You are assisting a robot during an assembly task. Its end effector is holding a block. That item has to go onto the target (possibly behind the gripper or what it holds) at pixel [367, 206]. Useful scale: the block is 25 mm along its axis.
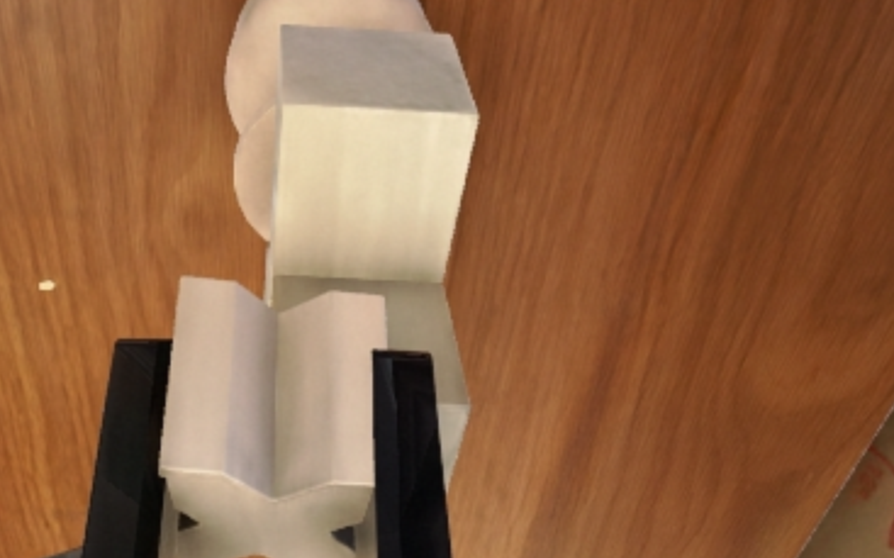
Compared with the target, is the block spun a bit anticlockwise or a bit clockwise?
clockwise

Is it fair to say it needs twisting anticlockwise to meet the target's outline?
Yes

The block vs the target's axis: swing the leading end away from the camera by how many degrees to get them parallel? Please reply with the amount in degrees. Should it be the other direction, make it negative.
11

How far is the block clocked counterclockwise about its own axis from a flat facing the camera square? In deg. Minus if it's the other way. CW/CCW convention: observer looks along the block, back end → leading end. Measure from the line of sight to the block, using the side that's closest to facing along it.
-6

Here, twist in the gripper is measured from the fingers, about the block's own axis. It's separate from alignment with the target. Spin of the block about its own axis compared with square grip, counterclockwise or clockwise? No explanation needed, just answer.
Clockwise

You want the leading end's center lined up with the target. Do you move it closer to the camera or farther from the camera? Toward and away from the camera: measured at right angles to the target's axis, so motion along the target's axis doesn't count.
Farther

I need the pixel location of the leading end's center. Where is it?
(270, 344)

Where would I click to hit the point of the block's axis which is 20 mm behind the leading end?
(265, 489)

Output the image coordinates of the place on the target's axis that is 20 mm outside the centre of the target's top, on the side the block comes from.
(375, 286)

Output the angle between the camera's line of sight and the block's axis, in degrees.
54°

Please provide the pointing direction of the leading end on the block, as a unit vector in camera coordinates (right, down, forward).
[0.03, -0.79, 0.61]

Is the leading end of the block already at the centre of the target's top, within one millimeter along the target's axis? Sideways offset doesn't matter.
No

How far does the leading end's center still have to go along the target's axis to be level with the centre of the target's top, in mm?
37 mm

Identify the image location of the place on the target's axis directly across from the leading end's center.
(384, 372)

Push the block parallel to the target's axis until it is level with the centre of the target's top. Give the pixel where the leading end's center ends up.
(275, 180)

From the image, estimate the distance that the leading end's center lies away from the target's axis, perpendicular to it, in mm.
15 mm
